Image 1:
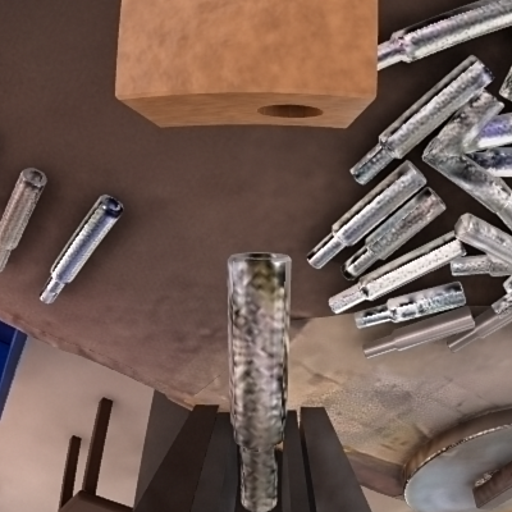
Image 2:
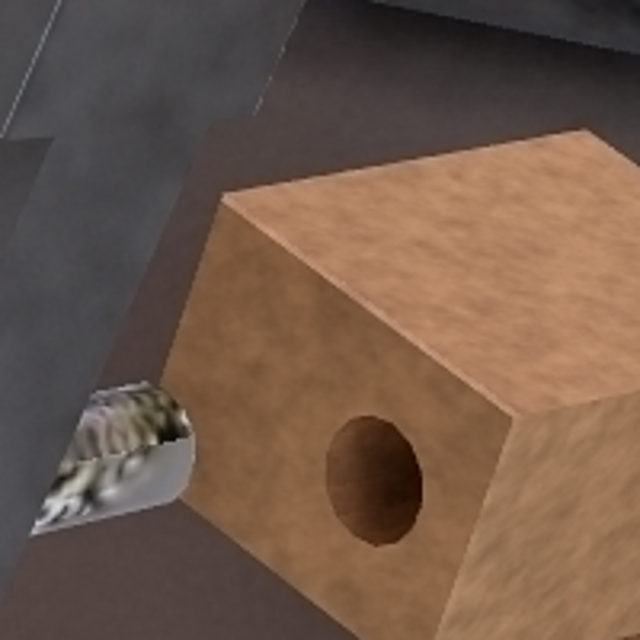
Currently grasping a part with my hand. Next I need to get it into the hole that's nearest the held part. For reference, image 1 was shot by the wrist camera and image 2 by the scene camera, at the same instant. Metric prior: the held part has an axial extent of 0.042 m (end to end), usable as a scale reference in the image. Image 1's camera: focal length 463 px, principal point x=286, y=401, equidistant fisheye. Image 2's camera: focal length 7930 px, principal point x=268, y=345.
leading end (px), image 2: x=154, y=442
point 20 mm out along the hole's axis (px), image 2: x=186, y=522
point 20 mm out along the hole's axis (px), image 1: x=286, y=242
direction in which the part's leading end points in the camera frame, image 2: [0.68, -0.15, 0.71]
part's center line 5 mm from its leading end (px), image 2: x=105, y=453
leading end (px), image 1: x=259, y=255
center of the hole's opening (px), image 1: x=290, y=111
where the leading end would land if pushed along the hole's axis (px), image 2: x=357, y=400
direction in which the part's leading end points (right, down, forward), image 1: [0.02, -0.91, -0.42]
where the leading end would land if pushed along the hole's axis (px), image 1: x=263, y=104
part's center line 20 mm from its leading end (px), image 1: x=258, y=387
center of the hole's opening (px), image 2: x=373, y=480
